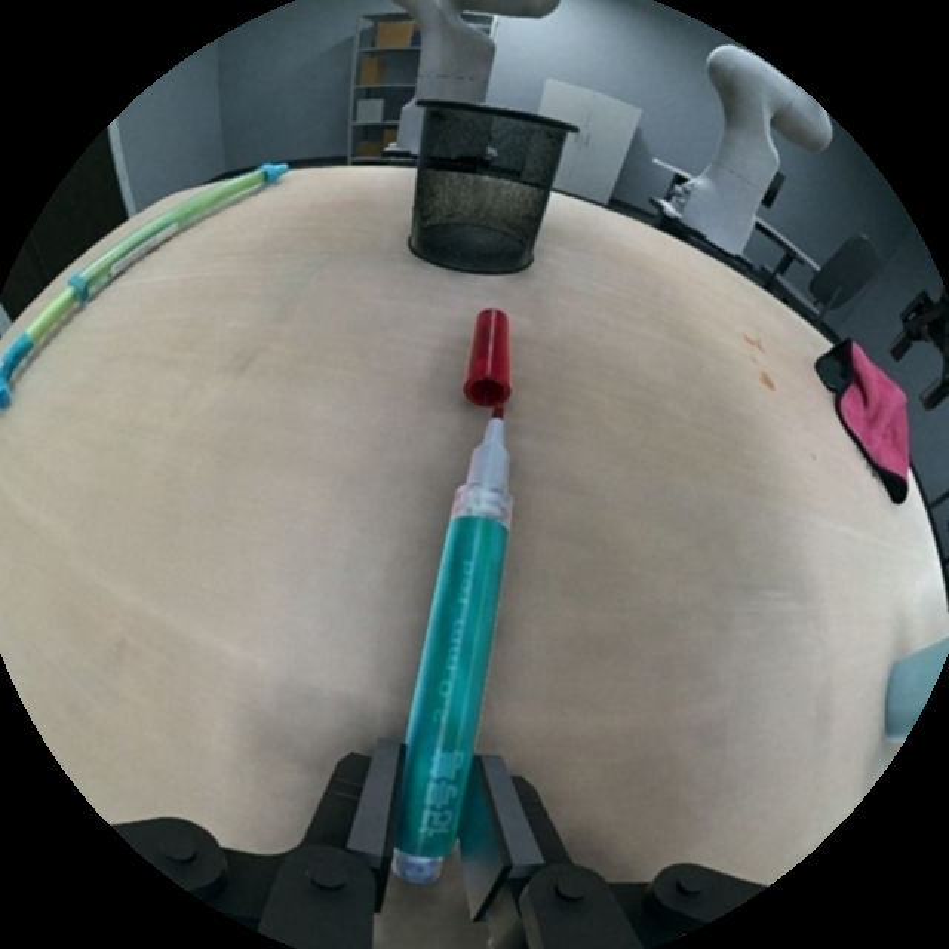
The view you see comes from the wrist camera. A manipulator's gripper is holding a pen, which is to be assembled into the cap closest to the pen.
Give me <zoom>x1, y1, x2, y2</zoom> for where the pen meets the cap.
<zoom>410, 310, 560, 460</zoom>
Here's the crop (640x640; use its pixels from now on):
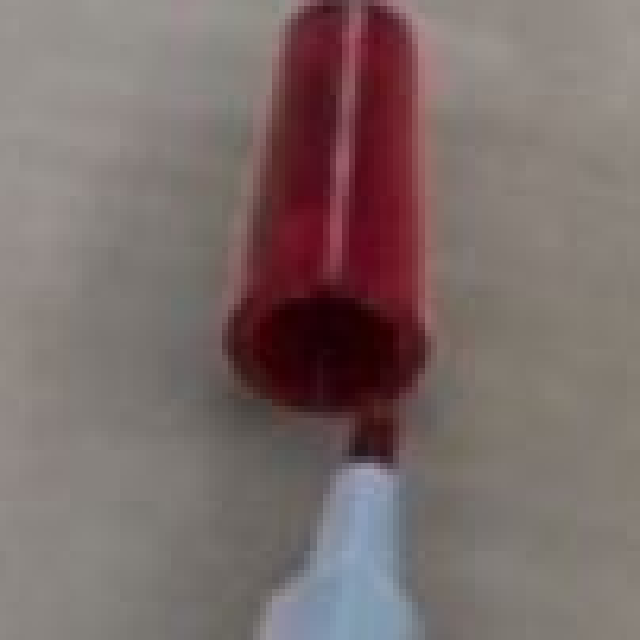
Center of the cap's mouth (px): [325, 350]
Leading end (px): [378, 416]
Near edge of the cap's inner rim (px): [327, 295]
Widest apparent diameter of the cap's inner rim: 153 px
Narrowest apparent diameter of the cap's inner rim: 105 px
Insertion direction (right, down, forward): [0.08, -0.86, 0.50]
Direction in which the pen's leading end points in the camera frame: [0.16, -0.84, 0.52]
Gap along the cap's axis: 6.8 mm
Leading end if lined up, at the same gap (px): [320, 412]
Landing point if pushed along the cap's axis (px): [381, 353]

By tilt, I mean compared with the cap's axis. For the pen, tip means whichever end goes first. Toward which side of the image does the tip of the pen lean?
Right

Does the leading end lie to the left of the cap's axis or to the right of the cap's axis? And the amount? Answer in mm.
4.5 mm right
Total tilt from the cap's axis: 5°
